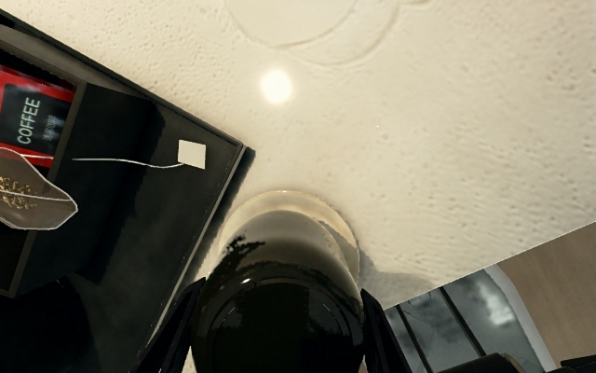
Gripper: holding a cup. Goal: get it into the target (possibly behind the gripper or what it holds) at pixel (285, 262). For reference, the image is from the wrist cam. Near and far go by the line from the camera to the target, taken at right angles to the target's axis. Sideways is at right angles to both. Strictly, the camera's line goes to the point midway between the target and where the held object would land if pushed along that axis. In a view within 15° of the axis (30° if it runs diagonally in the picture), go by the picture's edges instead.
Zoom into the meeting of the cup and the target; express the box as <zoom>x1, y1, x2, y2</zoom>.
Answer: <zoom>120, 83, 410, 373</zoom>
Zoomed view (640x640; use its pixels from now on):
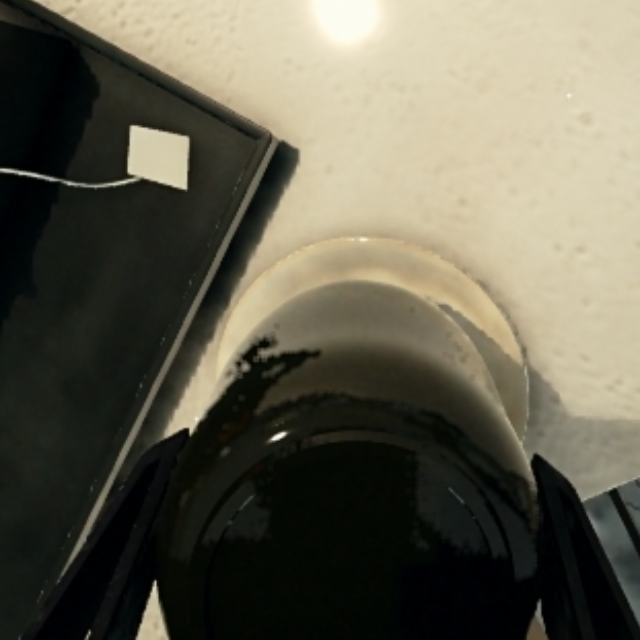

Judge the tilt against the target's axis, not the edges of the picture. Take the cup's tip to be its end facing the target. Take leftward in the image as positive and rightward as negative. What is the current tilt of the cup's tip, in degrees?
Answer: 8°

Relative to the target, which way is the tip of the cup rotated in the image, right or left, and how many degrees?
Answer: Left, 8 degrees
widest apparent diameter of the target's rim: 300 px
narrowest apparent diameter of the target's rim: 276 px
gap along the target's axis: 14 mm
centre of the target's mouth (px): (365, 395)
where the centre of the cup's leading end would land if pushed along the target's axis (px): (364, 391)
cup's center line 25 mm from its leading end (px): (356, 439)

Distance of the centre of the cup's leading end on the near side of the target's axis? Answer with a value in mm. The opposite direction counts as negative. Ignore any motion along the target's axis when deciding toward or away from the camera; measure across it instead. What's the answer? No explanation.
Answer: 1
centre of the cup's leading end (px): (356, 409)

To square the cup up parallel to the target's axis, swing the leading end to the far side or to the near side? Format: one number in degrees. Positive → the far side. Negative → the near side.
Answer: -9

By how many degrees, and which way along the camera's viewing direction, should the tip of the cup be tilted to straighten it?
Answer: 9° toward the camera

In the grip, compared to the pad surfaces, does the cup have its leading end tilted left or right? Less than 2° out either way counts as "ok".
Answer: ok
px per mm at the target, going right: 2.8
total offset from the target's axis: 1 mm
